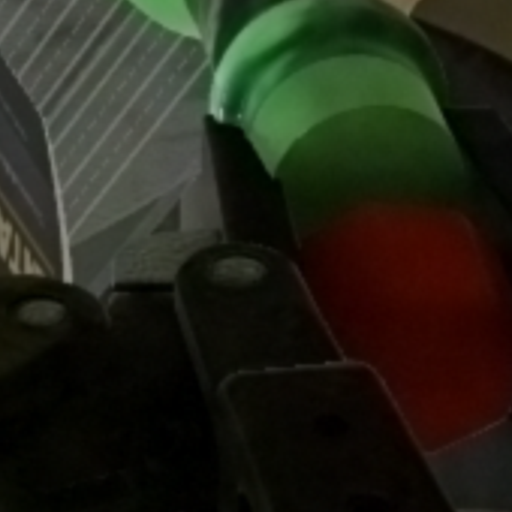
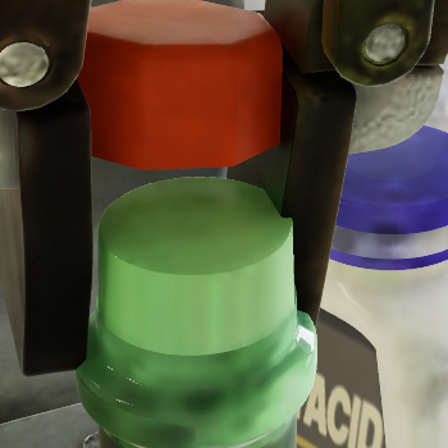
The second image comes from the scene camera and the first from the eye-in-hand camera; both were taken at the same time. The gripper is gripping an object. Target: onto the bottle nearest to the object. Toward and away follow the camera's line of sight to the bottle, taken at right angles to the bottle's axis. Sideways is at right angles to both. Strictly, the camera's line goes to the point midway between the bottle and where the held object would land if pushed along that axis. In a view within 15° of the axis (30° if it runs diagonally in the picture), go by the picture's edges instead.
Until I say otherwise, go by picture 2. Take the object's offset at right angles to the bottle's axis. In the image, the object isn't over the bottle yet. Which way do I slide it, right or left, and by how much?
Right, 2.5 mm
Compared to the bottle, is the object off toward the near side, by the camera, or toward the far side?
Toward the far side, 6.6 mm.
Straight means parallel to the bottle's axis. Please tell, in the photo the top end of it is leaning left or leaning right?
right
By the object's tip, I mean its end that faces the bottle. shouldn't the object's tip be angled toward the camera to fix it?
no
